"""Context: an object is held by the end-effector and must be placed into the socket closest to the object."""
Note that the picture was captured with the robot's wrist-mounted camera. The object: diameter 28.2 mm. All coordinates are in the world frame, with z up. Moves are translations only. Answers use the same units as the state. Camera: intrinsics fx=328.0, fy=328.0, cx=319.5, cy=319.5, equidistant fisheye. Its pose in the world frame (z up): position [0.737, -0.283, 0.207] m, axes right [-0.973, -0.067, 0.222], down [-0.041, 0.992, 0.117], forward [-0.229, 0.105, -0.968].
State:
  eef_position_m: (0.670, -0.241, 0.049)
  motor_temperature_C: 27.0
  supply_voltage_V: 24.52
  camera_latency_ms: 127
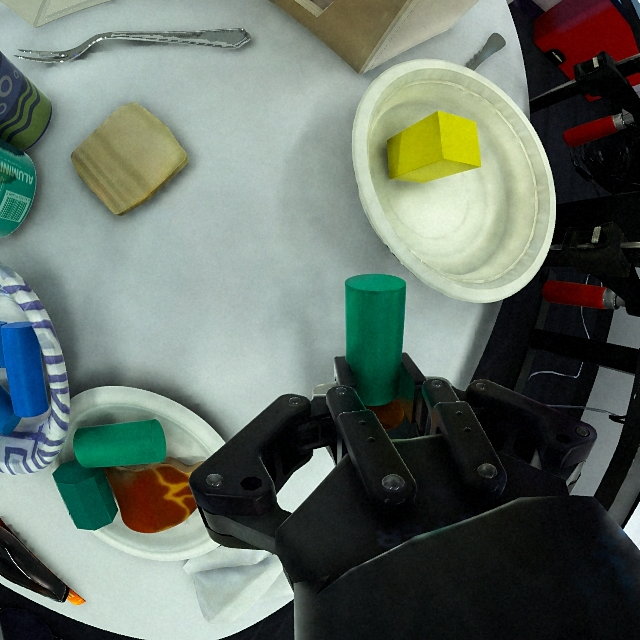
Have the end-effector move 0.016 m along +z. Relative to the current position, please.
(0.000, 0.000, 0.016)
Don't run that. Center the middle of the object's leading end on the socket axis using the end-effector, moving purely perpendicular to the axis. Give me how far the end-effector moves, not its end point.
(0.000, 0.002, 0.008)
